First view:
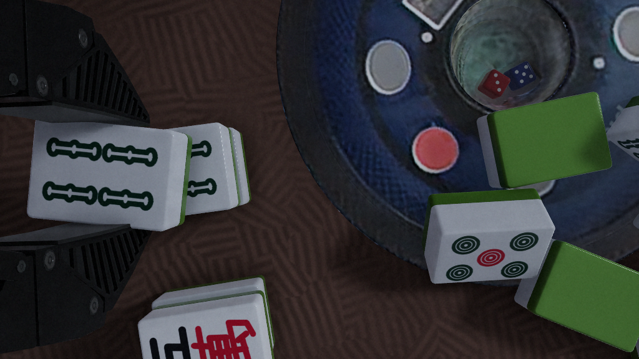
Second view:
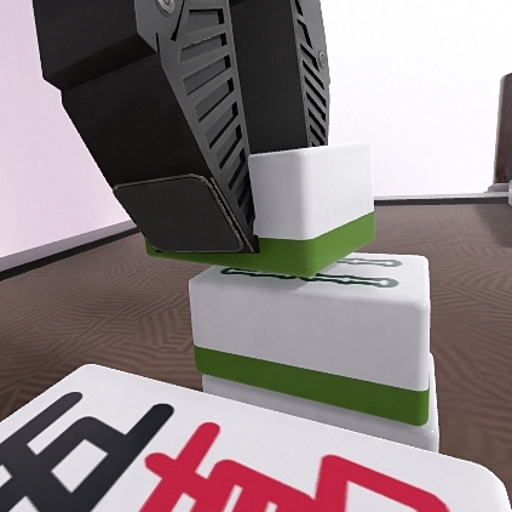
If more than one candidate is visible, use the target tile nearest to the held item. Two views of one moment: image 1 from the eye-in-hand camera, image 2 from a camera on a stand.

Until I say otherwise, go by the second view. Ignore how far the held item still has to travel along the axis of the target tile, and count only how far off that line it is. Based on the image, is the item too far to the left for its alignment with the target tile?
Yes
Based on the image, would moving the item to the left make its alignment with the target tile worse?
Yes
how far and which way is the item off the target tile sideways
13.0 mm left
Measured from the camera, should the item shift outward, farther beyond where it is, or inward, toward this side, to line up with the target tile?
Inward
